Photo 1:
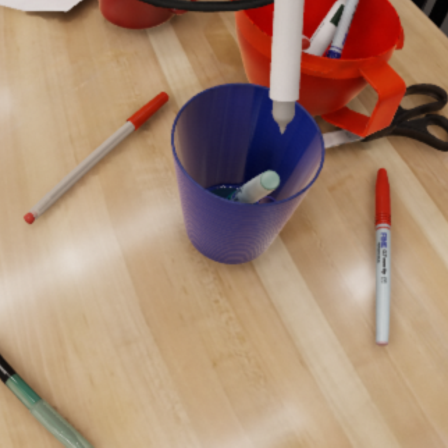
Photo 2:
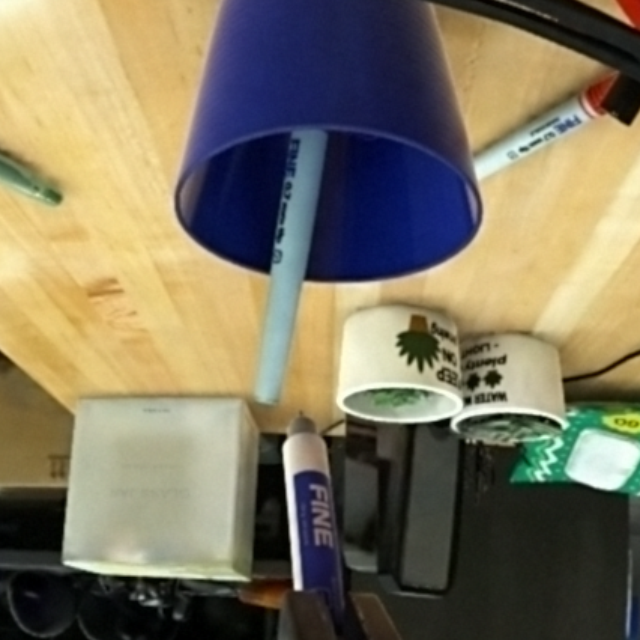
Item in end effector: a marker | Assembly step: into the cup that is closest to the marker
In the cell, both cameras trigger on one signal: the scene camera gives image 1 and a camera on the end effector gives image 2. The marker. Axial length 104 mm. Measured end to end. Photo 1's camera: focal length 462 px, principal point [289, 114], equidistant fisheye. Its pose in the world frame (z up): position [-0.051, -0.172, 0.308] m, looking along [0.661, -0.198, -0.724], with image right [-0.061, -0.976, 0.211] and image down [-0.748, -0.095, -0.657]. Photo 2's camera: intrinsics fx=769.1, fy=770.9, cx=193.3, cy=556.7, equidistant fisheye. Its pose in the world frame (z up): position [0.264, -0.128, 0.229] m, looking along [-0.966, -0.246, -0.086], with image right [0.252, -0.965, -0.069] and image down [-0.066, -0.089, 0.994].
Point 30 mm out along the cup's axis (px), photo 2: [326, 320]
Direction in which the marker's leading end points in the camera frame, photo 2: [0.02, -0.80, 0.60]
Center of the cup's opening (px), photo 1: [249, 138]
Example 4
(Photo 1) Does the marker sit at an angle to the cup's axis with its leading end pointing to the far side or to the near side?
Near side
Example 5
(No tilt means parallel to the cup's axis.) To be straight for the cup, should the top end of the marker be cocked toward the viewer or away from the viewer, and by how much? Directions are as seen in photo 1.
Toward the viewer, 30°
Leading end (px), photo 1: [282, 133]
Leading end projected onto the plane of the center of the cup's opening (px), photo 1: [263, 191]
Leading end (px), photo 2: [300, 410]
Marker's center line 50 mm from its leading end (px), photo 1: [288, 9]
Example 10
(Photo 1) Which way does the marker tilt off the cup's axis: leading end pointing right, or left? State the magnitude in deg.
Right, 13 deg
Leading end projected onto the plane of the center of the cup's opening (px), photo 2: [305, 270]
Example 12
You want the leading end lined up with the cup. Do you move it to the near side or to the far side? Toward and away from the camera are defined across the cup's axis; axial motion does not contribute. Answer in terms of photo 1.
Far side
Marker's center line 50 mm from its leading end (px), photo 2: [314, 550]
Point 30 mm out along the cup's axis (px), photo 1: [258, 98]
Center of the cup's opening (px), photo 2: [328, 217]
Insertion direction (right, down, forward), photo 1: [-0.21, 0.66, 0.72]
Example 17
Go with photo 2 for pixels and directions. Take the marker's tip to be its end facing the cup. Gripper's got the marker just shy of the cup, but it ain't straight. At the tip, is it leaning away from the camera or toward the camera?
Away
